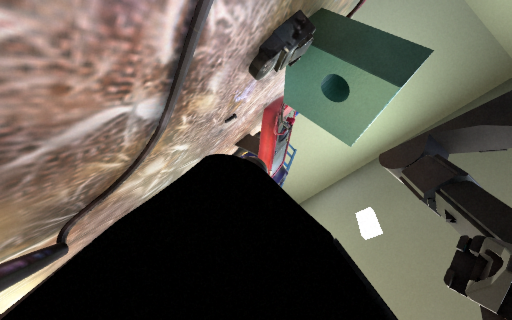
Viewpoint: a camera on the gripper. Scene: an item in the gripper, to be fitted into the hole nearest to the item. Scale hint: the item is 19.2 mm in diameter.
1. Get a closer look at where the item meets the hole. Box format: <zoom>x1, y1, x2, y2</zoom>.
<zoom>190, 60, 350, 220</zoom>
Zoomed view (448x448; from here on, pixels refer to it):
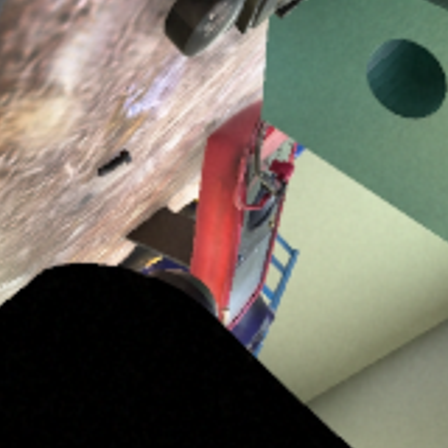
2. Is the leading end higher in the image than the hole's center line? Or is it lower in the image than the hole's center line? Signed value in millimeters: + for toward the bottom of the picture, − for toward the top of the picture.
0.9
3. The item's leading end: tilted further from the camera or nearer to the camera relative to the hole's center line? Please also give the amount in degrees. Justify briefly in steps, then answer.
If it were straight, the item would be seen about 77° from end-on
It's seen about 61° from end-on
Its rear end leans 77 - 61 = 16° nearer to the camera, so its leading end points further from the camera
Answer: 16 degrees further
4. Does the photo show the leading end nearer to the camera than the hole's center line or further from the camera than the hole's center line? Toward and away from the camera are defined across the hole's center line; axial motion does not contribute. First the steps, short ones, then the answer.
Leading end at [192, 293], hole at [404, 80]
Gap along the axis ≈ 71.1 mm
Pushed straight in, it lands at [387, 102]
Its miss has a component of 27.1 px further from the camera
Scale that way ≈ 3.21 px/mm
Offset = 27.1 / 3.21 = 8.4 mm
Answer: further
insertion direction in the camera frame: [0.70, -0.67, 0.23]
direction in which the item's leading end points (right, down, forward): [0.59, -0.64, 0.49]
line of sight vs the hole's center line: 46 degrees
